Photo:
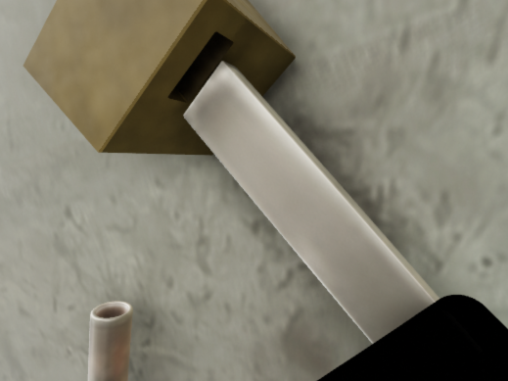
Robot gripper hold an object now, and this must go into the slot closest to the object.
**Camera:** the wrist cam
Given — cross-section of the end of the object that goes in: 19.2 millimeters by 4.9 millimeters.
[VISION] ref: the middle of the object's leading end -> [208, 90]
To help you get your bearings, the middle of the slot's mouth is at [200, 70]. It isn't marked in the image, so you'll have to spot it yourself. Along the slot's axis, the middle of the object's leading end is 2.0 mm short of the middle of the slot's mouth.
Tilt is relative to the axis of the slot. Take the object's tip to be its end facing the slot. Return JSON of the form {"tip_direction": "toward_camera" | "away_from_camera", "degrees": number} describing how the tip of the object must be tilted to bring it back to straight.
{"tip_direction": "toward_camera", "degrees": 4}
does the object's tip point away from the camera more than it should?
yes
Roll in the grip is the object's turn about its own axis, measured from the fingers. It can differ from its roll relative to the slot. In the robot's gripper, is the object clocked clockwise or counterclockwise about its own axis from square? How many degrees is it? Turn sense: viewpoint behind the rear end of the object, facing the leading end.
0°
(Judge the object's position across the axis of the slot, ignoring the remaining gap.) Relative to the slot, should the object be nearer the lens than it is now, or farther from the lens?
Nearer
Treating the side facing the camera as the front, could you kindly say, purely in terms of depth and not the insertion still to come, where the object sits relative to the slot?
Behind it
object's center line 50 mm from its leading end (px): [329, 232]
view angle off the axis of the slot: 53°
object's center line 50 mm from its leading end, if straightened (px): [329, 232]
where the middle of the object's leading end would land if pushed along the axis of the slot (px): [203, 84]
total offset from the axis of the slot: 5.1 mm
